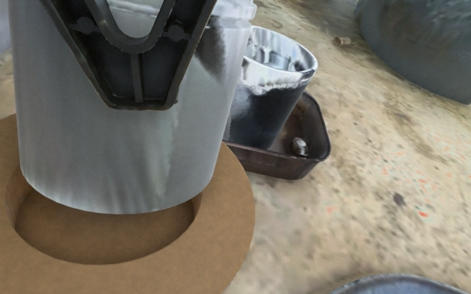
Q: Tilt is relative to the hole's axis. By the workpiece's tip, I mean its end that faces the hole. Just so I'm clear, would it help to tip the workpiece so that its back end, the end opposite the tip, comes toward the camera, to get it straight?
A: Yes
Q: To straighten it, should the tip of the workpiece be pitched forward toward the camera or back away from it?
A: The tip should be pitched back away from the camera.
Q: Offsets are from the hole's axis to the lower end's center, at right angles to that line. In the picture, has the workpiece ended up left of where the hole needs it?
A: No
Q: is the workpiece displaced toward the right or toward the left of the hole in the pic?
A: toward the right
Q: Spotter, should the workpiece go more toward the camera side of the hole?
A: Yes
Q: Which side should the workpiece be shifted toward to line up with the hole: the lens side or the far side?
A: the lens side
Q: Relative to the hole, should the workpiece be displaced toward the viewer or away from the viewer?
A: Toward the viewer
